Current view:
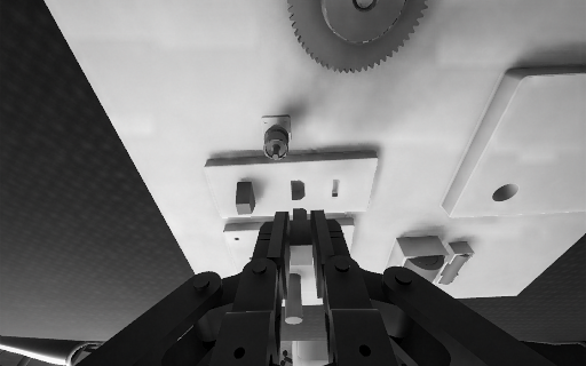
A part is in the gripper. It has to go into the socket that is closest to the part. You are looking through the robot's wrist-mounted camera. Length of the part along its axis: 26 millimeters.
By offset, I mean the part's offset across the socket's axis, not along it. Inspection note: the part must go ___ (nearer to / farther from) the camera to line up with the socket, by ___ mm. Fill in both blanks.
Farther from, 3.8 mm

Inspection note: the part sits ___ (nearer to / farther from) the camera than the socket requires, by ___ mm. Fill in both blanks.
Nearer to, 3.8 mm

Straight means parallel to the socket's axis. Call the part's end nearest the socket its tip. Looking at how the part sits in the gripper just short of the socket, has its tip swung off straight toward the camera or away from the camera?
Its tip has swung 6° toward the camera.
